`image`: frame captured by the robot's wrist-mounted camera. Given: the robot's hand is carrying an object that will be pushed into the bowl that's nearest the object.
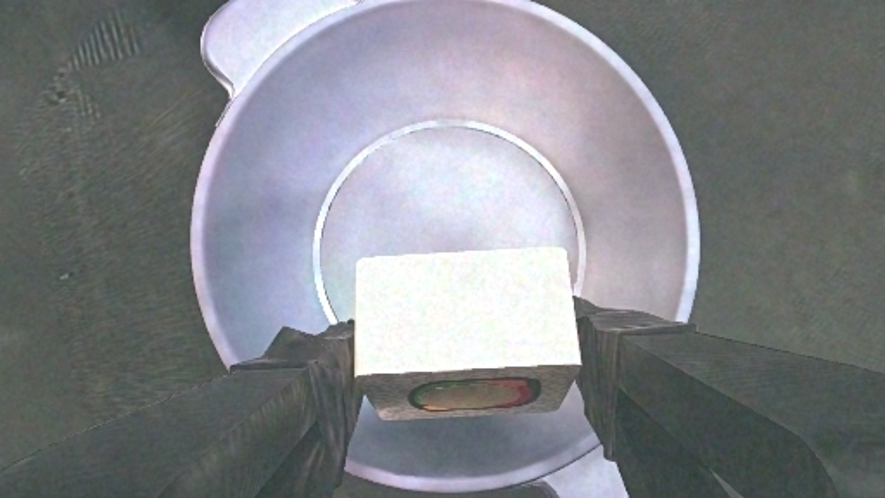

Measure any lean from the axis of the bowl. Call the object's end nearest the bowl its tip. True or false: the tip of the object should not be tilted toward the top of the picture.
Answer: False

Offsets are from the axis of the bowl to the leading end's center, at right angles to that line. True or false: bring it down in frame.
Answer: False

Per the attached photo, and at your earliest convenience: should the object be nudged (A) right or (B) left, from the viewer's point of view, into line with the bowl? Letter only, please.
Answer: B

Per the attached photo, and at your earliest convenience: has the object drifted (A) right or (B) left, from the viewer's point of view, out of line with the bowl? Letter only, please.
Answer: A
